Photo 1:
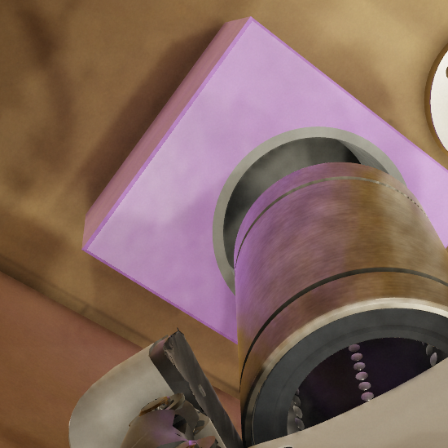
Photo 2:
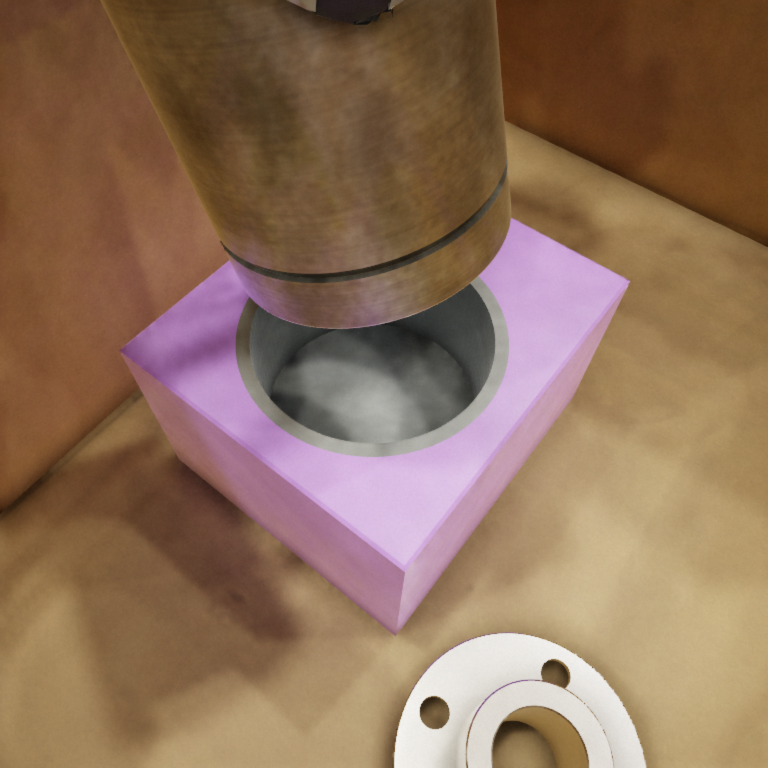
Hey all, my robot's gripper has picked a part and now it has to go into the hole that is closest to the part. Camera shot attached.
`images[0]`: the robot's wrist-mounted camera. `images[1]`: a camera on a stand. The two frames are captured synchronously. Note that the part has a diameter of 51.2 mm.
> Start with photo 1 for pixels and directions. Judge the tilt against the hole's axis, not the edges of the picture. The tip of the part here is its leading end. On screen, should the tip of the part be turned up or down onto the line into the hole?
down
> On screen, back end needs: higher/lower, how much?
Higher, 13°
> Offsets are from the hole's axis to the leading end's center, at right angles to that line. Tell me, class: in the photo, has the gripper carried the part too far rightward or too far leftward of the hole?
It has carried it too far leftward.
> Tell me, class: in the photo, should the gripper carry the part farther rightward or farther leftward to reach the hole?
It should carry it farther rightward.
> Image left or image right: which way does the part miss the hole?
Image left
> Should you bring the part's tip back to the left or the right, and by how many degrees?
The left, 7°
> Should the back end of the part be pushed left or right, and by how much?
Right, 7°
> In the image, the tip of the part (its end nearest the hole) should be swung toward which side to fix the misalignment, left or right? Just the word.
left
